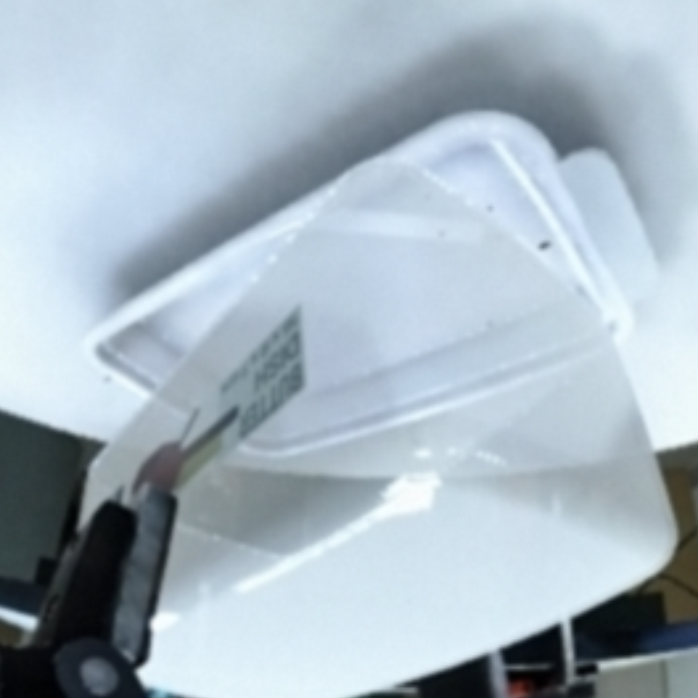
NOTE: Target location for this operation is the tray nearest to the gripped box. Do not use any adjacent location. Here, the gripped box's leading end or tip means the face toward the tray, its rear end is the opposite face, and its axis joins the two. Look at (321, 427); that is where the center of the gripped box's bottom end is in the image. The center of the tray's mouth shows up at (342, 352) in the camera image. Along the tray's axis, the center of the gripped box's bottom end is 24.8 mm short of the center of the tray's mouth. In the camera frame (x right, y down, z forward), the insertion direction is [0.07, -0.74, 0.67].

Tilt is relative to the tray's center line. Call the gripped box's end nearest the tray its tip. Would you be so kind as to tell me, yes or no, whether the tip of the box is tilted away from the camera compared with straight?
Yes
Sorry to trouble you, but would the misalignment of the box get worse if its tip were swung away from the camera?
Yes
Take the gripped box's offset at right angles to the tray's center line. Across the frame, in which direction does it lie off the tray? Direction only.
left
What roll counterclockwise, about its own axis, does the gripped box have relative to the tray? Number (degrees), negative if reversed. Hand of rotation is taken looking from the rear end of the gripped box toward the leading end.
13
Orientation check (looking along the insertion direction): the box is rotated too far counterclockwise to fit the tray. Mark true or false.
True
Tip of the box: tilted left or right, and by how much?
Left by 4°
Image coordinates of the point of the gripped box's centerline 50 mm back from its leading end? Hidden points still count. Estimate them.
(324, 599)
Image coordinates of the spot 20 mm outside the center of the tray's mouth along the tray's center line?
(338, 412)
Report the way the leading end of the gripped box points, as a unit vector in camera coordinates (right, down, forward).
[-0.01, -0.58, 0.81]
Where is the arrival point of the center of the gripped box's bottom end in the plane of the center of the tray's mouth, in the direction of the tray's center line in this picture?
(327, 352)
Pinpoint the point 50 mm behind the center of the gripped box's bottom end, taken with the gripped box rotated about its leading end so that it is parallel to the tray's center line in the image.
(307, 611)
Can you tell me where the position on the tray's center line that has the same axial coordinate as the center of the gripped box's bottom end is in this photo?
(337, 427)
